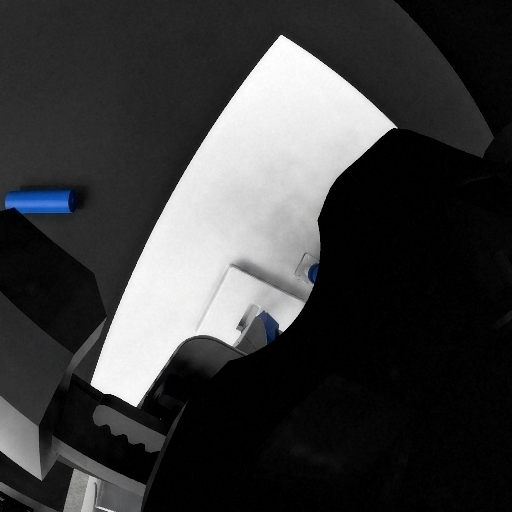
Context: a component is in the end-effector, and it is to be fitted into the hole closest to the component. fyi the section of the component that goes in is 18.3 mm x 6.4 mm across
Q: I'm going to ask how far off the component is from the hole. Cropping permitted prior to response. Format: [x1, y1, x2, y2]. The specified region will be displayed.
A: [190, 270, 290, 370]
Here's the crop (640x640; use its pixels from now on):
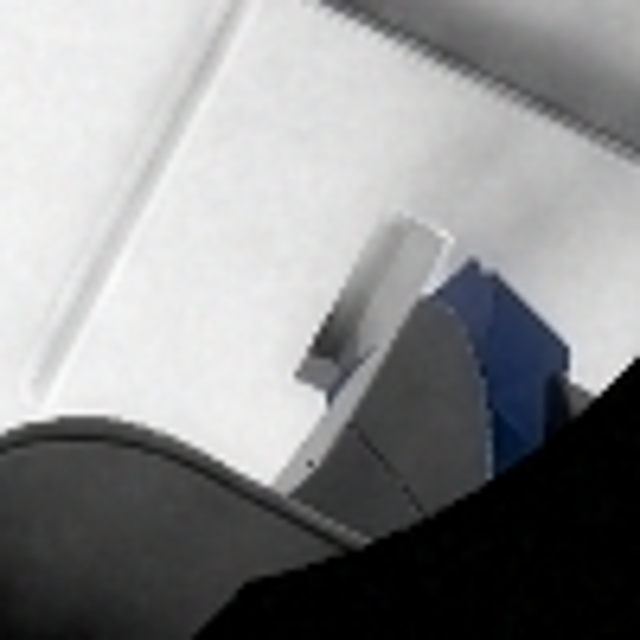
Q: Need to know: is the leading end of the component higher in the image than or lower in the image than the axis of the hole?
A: higher
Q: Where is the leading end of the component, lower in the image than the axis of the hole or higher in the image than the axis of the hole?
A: higher
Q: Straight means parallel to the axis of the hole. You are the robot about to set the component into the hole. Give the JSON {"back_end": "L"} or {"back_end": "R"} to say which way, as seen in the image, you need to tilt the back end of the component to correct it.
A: {"back_end": "R"}
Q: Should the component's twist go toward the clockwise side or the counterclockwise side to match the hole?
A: counterclockwise
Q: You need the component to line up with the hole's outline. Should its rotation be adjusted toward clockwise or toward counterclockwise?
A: It should be adjusted toward counterclockwise.
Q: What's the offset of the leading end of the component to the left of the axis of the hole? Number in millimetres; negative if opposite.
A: -1
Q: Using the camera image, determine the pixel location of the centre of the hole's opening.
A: x=373, y=308
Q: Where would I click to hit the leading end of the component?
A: x=422, y=347
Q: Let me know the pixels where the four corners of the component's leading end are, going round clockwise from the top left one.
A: x=323, y=391, x=473, y=255, x=521, y=303, x=371, y=436
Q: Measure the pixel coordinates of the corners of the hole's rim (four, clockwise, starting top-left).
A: x=388, y=207, x=453, y=237, x=358, y=405, x=292, y=378
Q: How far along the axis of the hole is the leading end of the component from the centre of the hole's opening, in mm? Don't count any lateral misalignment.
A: 14 mm
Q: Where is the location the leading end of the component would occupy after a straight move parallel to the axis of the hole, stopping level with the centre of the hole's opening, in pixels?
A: x=382, y=289
